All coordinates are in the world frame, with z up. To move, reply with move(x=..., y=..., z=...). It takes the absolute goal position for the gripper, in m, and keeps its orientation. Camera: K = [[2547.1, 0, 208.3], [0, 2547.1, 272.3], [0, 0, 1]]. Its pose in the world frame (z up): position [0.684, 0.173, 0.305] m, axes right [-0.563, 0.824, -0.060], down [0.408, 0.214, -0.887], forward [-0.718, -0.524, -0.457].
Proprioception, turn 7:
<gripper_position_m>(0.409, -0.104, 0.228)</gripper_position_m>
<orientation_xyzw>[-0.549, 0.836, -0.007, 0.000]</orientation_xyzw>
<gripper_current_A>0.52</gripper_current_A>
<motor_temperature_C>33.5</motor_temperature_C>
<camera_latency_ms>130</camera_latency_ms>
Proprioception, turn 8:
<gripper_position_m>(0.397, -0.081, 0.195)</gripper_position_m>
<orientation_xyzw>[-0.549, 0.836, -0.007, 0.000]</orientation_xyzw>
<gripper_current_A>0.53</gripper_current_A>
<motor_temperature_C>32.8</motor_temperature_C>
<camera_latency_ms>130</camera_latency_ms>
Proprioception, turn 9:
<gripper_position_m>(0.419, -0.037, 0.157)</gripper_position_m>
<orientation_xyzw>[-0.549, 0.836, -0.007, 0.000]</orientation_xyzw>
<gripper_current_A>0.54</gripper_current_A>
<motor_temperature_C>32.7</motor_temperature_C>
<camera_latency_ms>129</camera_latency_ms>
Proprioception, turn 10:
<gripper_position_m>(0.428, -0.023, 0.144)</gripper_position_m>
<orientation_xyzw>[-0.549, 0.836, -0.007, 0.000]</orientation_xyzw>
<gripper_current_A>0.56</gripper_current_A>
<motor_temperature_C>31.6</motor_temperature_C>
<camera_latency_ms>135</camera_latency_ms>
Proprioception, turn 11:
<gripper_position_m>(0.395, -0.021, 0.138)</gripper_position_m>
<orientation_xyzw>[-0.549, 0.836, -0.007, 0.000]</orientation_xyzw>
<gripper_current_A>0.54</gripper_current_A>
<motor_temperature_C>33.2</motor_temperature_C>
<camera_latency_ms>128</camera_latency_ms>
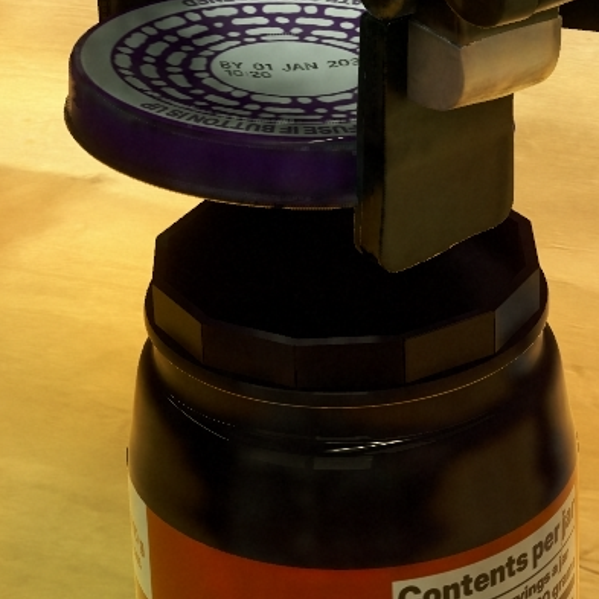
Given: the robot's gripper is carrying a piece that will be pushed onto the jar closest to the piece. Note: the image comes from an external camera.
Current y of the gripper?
-0.021
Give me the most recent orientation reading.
[-0.549, 0.836, -0.007, 0.000]
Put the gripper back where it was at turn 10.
move(x=0.428, y=-0.023, z=0.144)
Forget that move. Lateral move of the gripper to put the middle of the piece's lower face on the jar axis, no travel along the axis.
move(x=0.392, y=-0.014, z=0.138)
